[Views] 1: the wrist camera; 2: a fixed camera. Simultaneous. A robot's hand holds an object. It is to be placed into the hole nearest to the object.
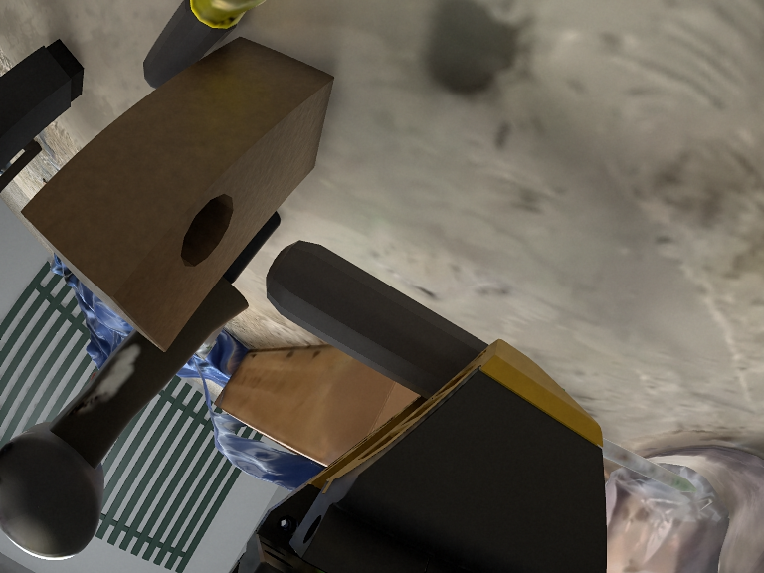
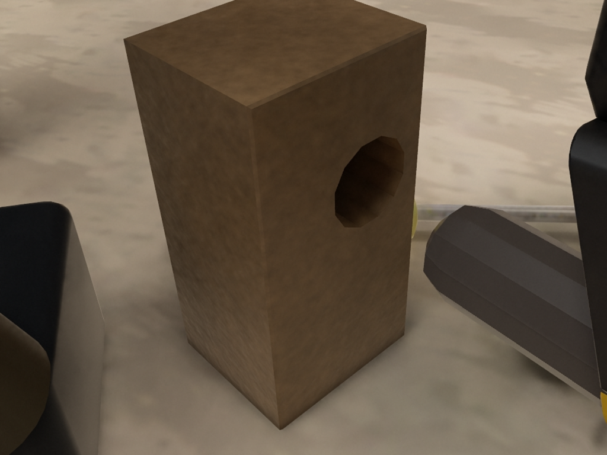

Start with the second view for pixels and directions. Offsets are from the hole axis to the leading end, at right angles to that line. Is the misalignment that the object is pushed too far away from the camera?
Yes
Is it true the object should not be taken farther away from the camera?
Yes
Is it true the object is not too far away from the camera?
No
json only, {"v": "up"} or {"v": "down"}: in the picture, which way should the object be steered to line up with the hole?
{"v": "up"}
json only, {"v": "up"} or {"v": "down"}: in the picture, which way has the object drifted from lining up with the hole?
{"v": "down"}
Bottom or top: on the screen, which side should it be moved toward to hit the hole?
top
